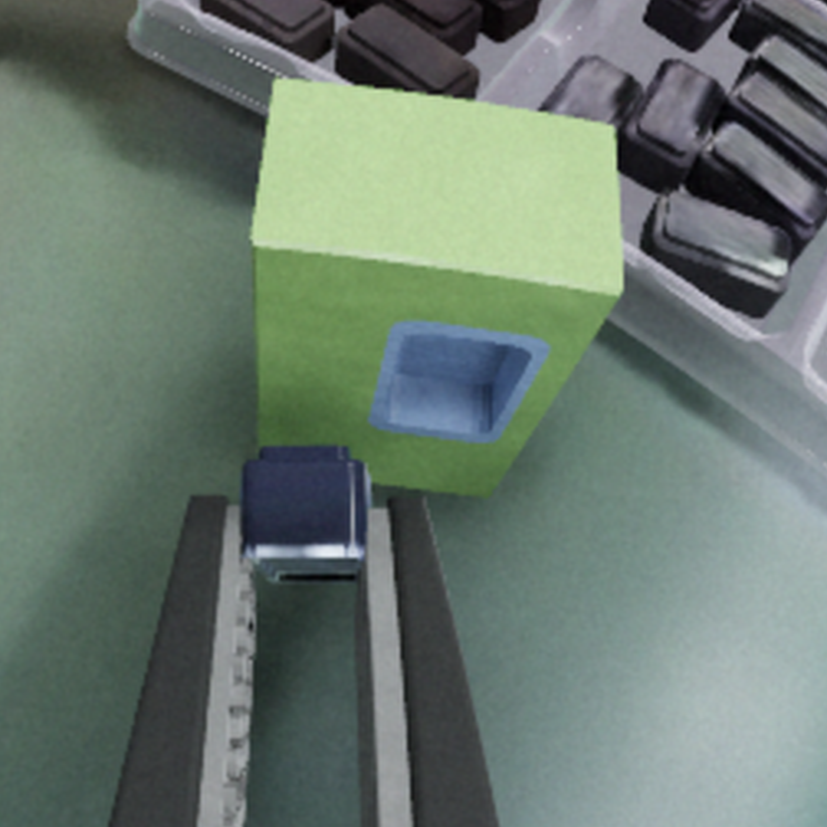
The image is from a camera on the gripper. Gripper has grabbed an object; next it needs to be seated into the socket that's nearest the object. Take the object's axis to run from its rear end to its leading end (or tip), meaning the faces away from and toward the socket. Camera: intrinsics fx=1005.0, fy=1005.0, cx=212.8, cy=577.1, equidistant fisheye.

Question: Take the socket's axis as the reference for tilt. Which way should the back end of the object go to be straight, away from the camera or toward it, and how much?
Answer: Toward the camera, 7.3 degrees.
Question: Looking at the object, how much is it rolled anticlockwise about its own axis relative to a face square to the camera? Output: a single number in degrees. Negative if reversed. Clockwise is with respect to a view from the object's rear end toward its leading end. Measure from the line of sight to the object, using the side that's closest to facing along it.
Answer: +5.4
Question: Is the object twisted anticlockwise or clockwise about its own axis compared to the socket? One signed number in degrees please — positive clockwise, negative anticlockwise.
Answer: -7.3
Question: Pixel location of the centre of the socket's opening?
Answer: [451, 388]
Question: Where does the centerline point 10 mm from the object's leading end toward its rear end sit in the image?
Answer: [312, 545]
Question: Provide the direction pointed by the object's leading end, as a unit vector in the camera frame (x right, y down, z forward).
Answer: [0.02, -0.99, 0.11]
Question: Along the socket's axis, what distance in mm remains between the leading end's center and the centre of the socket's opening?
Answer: 13.2 mm
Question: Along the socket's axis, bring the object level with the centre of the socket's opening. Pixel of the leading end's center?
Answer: [323, 373]
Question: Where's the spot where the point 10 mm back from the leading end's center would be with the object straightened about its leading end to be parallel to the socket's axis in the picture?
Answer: [303, 543]
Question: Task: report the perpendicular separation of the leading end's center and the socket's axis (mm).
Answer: 16.8 mm
